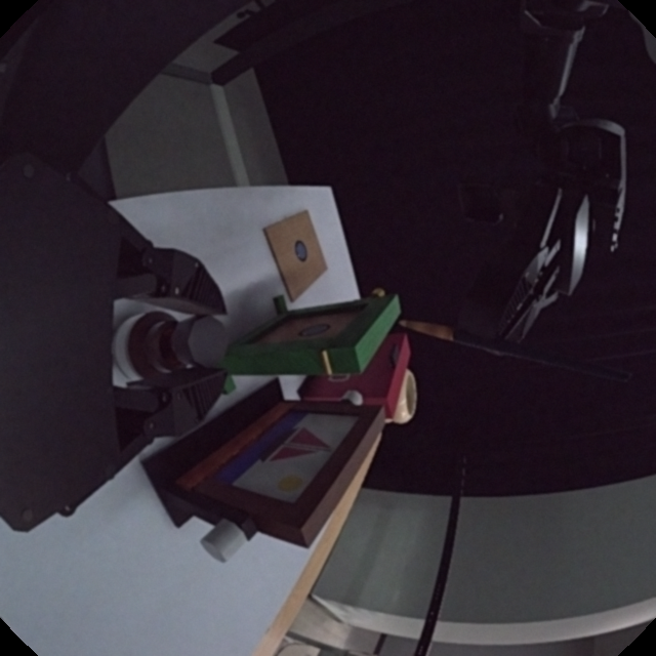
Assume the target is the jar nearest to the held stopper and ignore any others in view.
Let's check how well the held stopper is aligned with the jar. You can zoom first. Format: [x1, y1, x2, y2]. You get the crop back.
[120, 290, 230, 400]
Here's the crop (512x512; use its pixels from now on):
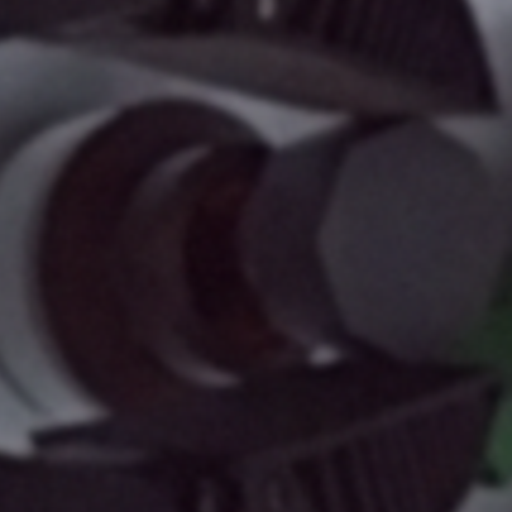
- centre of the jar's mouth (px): (255, 260)
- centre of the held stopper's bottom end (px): (292, 239)
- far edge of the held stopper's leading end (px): (347, 233)
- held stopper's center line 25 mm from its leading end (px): (398, 239)
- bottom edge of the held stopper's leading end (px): (298, 309)
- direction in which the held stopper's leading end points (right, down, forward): [-0.88, 0.03, 0.47]
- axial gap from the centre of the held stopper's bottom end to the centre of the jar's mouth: 2.6 mm
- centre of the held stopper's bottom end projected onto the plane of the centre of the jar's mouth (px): (282, 240)
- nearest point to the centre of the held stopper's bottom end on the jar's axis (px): (265, 259)

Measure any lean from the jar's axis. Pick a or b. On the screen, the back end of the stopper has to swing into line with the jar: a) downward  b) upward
b

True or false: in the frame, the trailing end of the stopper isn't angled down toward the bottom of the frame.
False

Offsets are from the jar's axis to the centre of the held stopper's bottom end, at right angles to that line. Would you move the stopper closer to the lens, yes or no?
Yes

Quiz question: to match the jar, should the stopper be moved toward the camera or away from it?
Toward it
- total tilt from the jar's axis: 4 degrees
